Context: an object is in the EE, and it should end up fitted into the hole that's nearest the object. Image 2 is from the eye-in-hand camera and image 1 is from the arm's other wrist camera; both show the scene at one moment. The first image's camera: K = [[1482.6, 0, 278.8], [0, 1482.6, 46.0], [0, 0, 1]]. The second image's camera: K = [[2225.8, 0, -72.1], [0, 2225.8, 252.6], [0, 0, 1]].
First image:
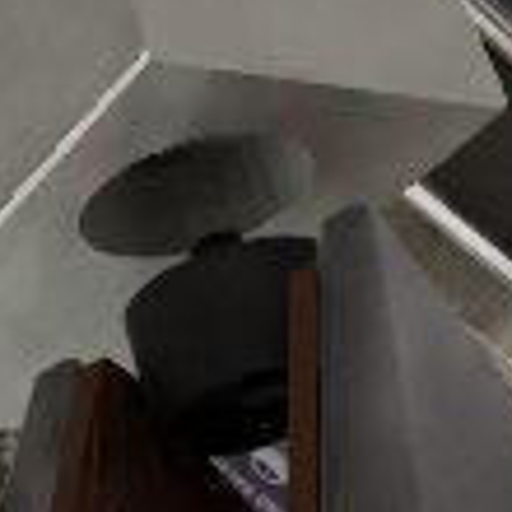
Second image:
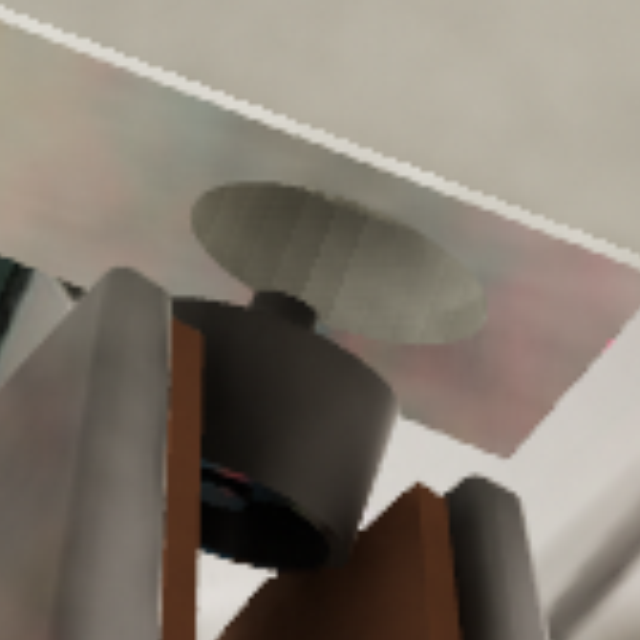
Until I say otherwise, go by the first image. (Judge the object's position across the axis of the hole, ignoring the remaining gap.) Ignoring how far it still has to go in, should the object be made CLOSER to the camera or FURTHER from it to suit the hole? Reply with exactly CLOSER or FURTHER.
CLOSER

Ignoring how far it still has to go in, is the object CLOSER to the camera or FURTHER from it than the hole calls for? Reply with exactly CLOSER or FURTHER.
FURTHER
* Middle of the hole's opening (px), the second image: (335, 266)
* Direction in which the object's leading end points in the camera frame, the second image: [0.38, -0.85, 0.35]
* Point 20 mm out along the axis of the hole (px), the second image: (210, 584)
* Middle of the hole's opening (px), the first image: (197, 198)
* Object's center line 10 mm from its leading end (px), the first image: (255, 368)
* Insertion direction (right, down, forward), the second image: [0.40, -0.85, 0.34]
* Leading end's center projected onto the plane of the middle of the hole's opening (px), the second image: (301, 267)

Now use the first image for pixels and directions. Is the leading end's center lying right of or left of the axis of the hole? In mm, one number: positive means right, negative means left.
0
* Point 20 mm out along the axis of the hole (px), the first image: (277, 461)

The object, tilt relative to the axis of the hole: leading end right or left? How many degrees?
0°
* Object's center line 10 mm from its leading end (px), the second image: (226, 462)
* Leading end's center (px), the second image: (285, 307)
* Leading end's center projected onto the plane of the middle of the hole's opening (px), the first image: (206, 212)
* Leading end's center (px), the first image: (216, 244)

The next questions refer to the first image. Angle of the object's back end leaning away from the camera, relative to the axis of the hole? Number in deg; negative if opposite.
-1
